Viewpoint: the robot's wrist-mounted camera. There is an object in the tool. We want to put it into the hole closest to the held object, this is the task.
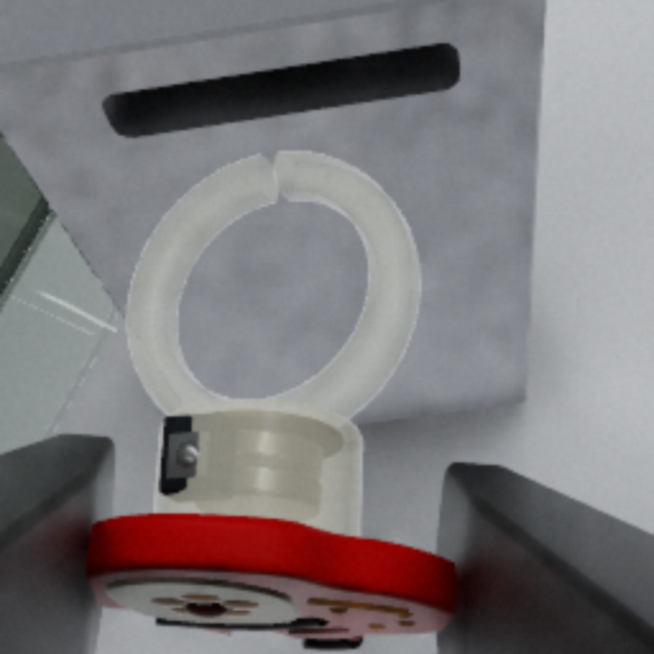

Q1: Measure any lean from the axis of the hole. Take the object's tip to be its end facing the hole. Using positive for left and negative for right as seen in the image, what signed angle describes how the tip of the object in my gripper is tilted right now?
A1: -8.6°

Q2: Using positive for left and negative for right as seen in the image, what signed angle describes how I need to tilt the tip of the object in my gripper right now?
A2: 8.6°

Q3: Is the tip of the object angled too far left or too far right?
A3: Too far right

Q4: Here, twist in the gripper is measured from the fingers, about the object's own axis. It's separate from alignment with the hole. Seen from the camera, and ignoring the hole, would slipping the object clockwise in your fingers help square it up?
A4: Yes

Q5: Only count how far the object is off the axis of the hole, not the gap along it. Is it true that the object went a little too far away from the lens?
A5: Yes

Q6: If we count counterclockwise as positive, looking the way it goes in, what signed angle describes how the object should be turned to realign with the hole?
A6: -16.7°

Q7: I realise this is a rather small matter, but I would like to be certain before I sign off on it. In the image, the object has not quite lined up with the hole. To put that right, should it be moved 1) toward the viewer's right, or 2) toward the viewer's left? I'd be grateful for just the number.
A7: 1

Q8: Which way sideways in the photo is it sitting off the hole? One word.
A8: left
